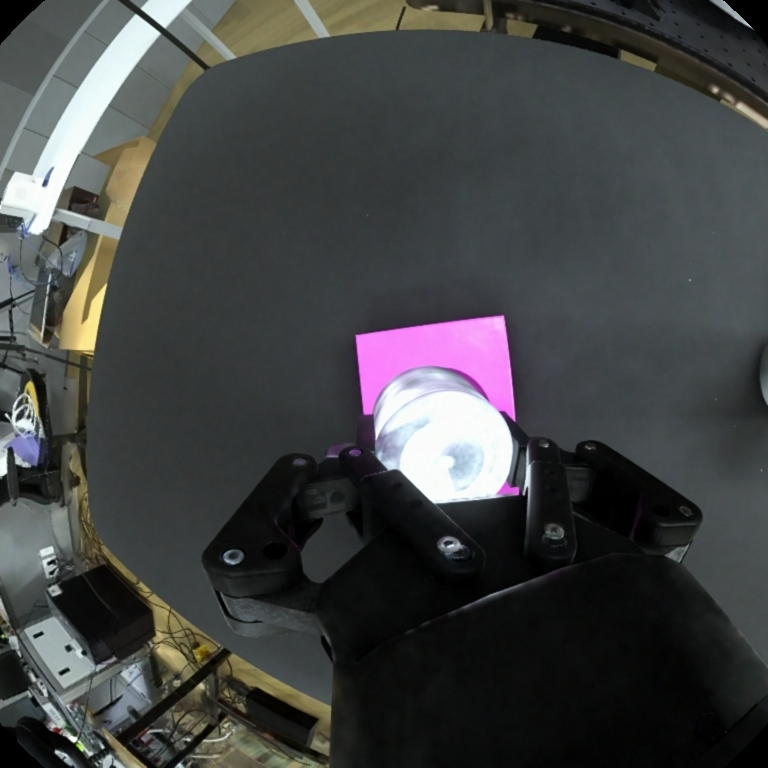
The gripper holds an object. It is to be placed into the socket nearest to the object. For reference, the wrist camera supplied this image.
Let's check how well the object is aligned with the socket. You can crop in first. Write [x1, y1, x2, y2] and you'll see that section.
[330, 310, 540, 520]
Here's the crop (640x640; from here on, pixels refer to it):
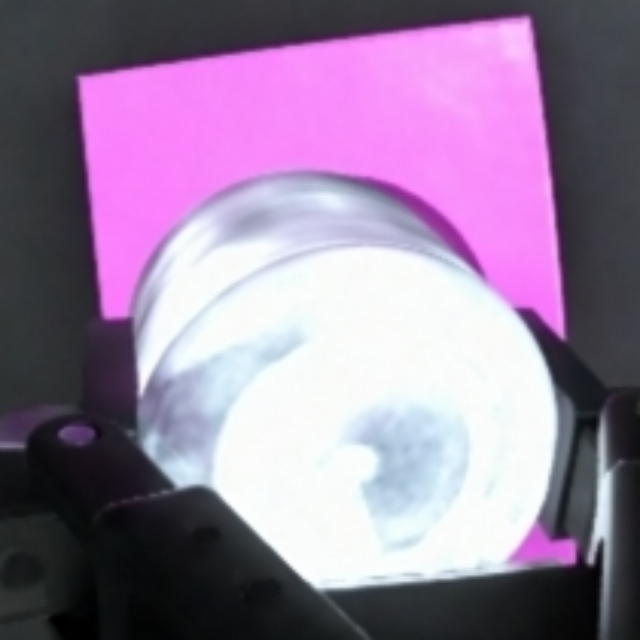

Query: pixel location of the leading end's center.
(286, 347)

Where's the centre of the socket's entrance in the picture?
(328, 345)

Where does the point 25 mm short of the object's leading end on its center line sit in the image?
(310, 404)

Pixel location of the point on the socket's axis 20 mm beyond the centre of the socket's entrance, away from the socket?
(313, 359)

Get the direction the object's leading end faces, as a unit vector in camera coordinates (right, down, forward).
[-0.04, -0.24, 0.97]

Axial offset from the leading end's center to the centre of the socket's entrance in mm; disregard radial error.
Hard to tell when looking along the axis: about 9 to 31 mm. A side view would settle it.

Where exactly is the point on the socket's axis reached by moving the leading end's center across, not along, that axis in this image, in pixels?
(311, 361)

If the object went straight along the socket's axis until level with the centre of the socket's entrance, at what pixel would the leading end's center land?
(306, 333)

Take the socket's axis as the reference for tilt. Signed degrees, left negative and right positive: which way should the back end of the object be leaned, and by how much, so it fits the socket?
-18°

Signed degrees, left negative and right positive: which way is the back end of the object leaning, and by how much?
+18°

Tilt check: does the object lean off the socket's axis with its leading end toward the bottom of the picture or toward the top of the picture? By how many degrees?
13 degrees up

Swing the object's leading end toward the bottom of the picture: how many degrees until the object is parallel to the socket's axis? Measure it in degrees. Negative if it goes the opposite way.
13

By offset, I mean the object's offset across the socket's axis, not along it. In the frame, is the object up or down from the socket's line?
It's up from the line in the frame.

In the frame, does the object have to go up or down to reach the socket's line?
It has to go down in the frame.
